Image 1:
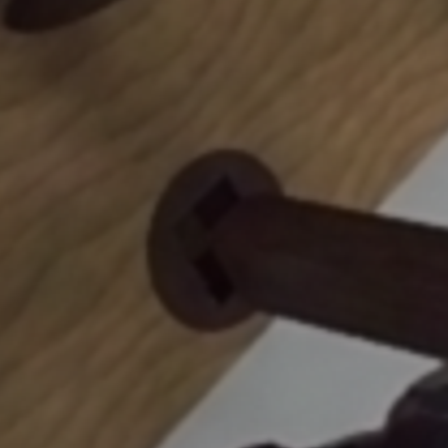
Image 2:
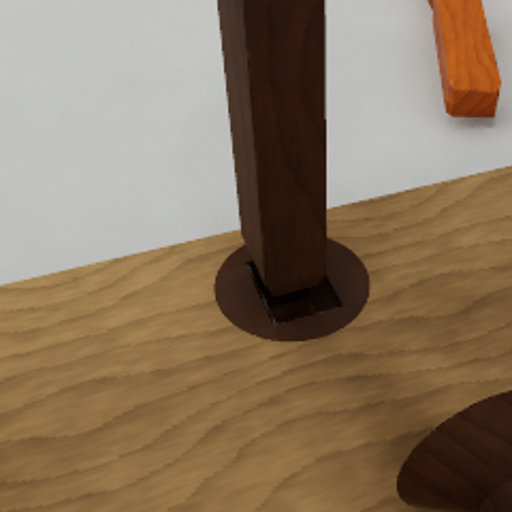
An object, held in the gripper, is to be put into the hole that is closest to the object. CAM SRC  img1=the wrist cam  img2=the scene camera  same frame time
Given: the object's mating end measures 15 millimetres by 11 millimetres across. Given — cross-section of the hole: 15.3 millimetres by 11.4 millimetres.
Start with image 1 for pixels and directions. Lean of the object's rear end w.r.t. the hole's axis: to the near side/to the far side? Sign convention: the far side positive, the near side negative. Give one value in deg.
1
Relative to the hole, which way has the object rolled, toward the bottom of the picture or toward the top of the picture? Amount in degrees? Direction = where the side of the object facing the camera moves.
0°
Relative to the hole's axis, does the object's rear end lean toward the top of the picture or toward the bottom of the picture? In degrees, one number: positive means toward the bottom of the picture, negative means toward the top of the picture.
1
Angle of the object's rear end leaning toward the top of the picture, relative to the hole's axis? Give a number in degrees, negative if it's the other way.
-1
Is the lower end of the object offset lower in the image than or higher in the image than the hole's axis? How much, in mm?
lower, 0.4 mm
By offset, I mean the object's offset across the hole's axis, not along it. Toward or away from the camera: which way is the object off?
Away from the camera
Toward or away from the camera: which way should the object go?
Toward the camera
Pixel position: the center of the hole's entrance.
(221, 240)
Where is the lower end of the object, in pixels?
(240, 247)
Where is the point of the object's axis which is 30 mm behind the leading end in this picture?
(385, 280)
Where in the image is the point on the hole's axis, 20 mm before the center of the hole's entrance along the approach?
(312, 258)
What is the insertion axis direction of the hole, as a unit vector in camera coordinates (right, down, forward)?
[-0.74, -0.07, 0.67]
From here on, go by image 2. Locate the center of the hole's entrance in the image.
(292, 283)
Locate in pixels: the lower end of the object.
(284, 269)
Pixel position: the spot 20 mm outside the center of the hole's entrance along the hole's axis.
(289, 195)
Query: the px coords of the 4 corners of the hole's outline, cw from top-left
(247, 263), (308, 248), (339, 305), (274, 322)
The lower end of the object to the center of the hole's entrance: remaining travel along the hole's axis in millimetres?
2.3 mm
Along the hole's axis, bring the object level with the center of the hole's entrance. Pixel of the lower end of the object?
(284, 278)
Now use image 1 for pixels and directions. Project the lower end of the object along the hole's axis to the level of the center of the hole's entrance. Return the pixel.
(230, 245)
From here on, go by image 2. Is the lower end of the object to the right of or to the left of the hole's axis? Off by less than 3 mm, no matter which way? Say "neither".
neither
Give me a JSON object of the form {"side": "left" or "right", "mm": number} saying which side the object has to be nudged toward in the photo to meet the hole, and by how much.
{"side": "right", "mm": 1.4}
